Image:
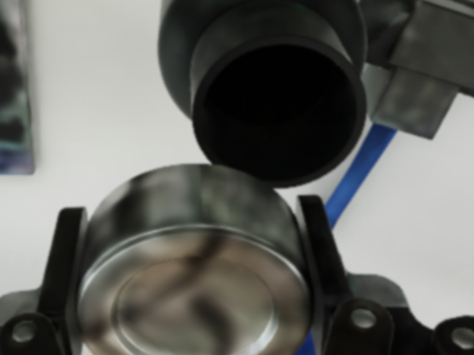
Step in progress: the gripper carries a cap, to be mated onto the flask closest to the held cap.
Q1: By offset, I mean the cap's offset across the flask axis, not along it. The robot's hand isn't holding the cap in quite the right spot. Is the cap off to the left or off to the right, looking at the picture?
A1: It's off to the left.
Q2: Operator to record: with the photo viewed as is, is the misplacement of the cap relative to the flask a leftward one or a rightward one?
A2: Leftward
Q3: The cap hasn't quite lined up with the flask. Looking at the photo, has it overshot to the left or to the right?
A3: It has overshot to the left.
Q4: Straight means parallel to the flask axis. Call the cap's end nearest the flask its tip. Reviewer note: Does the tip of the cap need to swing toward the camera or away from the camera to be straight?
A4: The tip needs to swing 6° away from the camera.
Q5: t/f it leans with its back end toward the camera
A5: false
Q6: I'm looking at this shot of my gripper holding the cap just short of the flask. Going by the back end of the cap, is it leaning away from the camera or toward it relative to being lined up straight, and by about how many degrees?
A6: Away from the camera, 6°
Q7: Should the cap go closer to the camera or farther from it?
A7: Closer
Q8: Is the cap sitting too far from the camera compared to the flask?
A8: Yes
